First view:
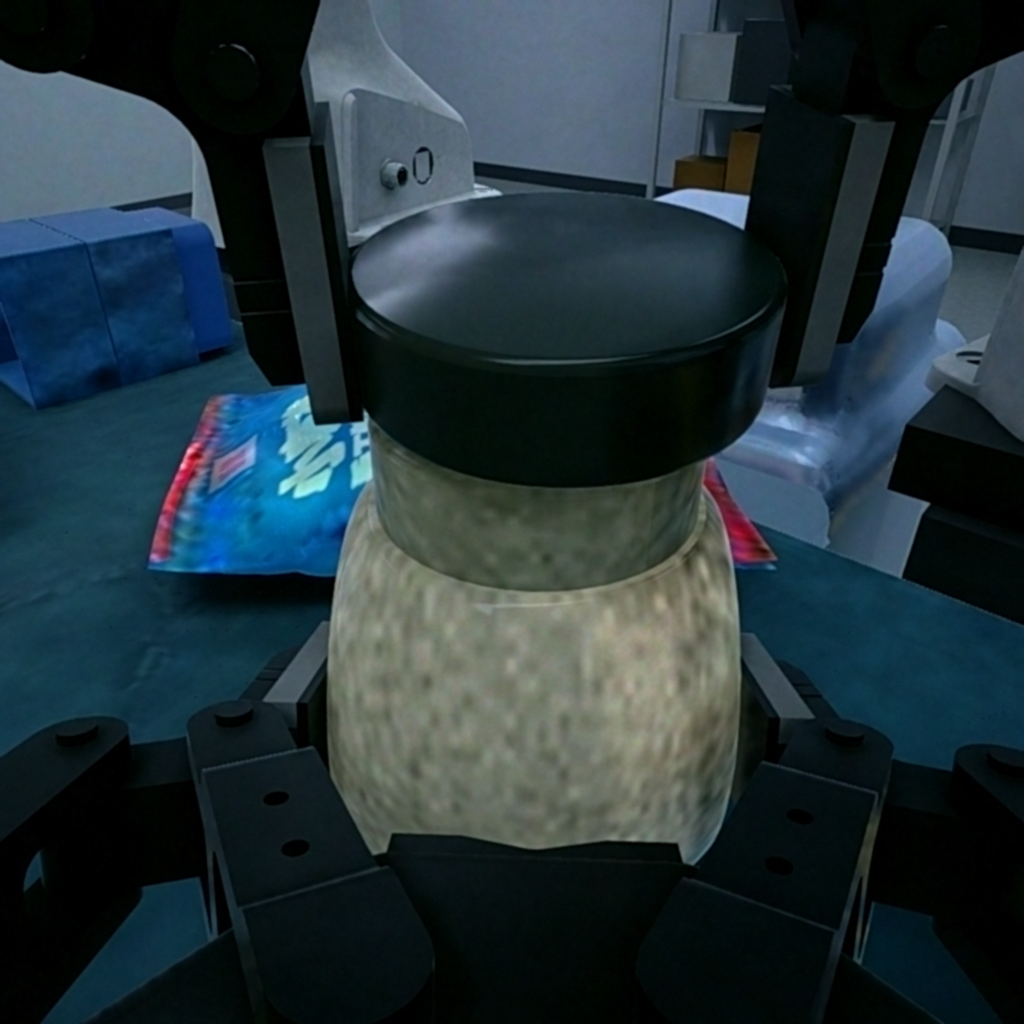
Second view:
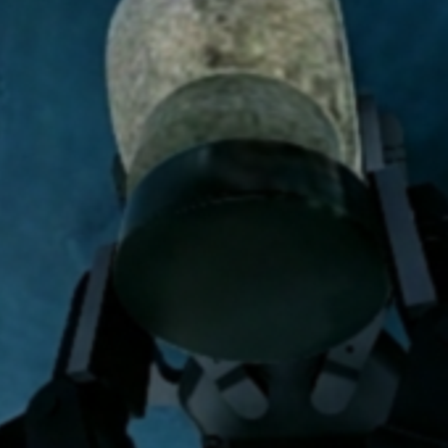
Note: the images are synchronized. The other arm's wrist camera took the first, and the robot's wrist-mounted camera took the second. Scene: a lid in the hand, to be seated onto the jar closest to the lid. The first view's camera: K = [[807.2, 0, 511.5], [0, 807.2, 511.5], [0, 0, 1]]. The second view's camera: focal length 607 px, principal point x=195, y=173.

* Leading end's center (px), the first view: x=559, y=372
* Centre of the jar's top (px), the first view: x=538, y=405
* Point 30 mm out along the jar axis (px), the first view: x=542, y=211
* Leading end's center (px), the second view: x=249, y=232
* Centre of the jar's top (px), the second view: x=234, y=202
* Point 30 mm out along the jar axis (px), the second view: x=230, y=293
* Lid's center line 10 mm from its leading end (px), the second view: x=249, y=265
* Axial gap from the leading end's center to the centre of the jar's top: 7.4 mm
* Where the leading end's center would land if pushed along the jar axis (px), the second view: x=250, y=212
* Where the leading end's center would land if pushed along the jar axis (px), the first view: x=557, y=416

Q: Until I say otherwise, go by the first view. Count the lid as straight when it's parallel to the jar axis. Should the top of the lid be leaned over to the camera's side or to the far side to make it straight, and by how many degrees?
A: To the far side, 7 degrees.

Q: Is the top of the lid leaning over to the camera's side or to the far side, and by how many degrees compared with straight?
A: To the camera's side, 7 degrees.

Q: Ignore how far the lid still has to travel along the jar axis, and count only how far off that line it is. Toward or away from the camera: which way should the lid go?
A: Away from the camera

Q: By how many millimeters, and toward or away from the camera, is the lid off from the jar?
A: 3.6 mm toward the camera.

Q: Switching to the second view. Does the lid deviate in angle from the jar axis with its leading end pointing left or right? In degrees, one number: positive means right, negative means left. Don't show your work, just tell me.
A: -1
